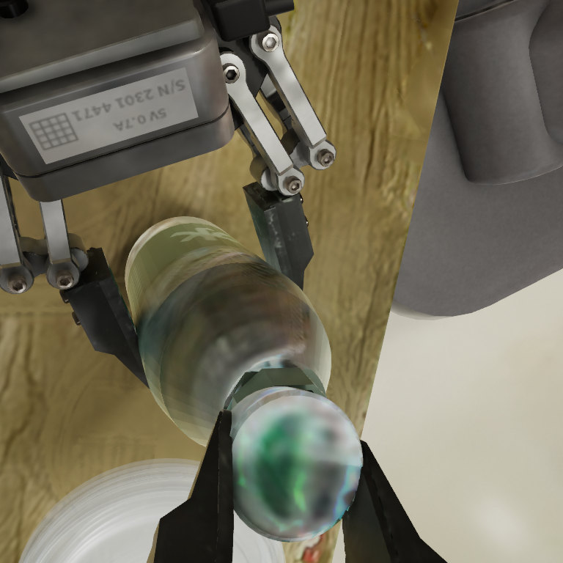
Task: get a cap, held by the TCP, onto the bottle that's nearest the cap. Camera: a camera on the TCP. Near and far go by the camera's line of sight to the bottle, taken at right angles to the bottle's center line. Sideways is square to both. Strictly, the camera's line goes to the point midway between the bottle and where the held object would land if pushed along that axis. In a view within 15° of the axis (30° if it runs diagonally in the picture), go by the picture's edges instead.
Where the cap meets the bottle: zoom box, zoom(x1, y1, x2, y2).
zoom(170, 333, 400, 563)
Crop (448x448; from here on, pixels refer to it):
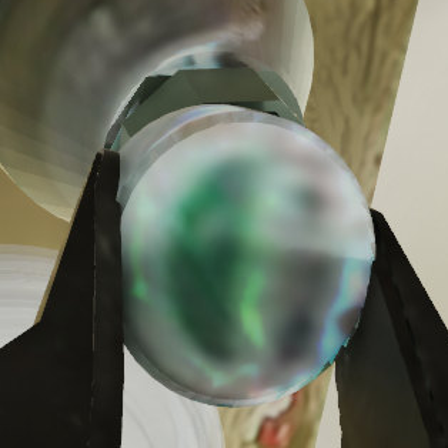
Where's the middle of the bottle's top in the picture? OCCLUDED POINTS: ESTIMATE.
x=234, y=193
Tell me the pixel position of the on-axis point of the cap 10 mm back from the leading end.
x=235, y=252
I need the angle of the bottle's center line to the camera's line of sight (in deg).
32.4
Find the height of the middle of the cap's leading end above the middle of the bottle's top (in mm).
5.5
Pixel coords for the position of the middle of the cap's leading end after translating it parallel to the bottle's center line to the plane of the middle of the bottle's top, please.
x=200, y=213
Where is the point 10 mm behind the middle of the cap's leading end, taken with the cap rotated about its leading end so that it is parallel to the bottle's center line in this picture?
x=239, y=281
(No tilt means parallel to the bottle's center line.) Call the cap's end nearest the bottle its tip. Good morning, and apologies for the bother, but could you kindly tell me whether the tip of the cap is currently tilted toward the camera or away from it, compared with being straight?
Away
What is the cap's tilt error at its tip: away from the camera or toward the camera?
The tip is off by 17.3° away from the camera.
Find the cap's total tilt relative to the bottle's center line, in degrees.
18.6
